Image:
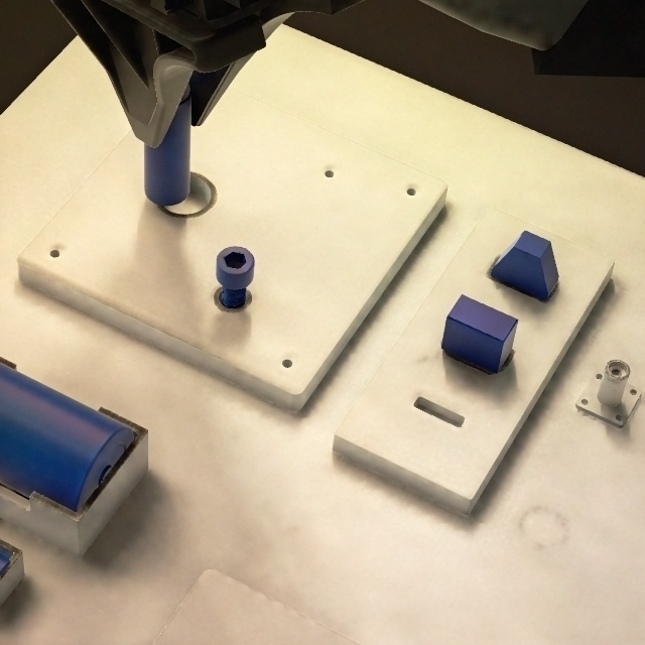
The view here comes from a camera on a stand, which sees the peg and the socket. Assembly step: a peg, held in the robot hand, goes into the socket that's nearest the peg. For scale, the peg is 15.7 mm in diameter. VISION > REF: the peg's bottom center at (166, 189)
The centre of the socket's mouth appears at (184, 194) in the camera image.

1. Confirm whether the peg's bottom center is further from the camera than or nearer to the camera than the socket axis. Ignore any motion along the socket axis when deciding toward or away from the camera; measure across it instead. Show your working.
Bottom at (166, 189), socket at (184, 194)
Gap along the axis ≈ 4.8 mm
Pushed straight in, it lands at (166, 199)
Its miss has a component of 4.9 px nearer to the camera
Scale that way ≈ 2.13 px/mm
Offset = 4.9 / 2.13 = 2.3 mm
Answer: nearer

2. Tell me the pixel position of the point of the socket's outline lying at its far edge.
(184, 174)

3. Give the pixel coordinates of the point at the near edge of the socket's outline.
(184, 214)

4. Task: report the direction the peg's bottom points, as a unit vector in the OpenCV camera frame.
[-0.07, 0.61, 0.79]

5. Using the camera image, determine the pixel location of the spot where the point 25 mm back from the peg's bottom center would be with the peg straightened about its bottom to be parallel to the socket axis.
(167, 139)

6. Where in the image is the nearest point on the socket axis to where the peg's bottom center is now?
(184, 185)
